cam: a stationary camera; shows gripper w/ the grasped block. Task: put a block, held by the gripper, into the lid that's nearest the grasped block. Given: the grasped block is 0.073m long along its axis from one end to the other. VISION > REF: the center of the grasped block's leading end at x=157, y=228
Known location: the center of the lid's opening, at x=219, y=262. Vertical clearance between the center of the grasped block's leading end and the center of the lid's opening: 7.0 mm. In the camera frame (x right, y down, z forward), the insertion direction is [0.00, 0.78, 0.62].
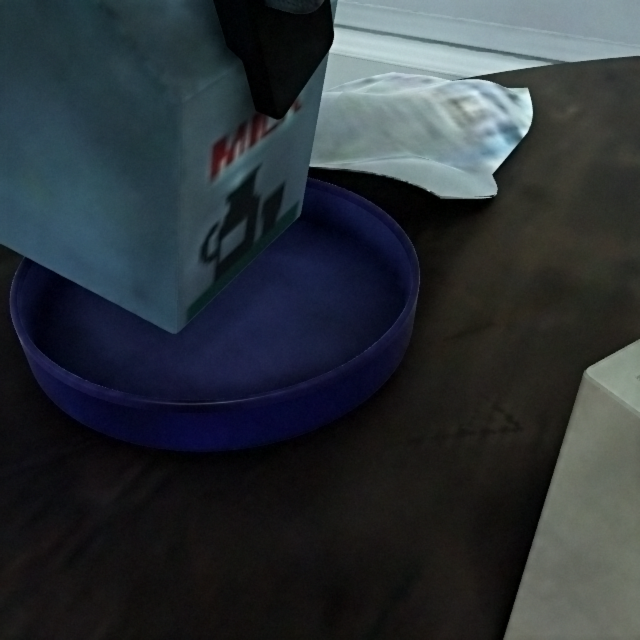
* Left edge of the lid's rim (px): x=16, y=286
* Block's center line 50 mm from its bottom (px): x=148, y=18
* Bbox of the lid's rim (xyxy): [16, 171, 413, 399]
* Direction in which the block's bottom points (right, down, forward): [-0.12, 0.69, 0.71]
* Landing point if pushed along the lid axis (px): x=161, y=253
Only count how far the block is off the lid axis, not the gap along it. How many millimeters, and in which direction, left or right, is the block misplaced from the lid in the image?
13.1 mm, left
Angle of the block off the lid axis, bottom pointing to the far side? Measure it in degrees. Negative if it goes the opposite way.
+8.6
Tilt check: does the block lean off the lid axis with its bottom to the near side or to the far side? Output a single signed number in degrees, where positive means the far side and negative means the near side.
+8.6
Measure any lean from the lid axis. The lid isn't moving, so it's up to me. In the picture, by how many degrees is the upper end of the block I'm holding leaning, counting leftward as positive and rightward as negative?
-5.5°
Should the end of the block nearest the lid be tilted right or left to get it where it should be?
right
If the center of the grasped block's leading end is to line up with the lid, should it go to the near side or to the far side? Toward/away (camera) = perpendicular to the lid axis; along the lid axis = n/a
Near side
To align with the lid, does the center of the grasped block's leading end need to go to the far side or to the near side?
Near side
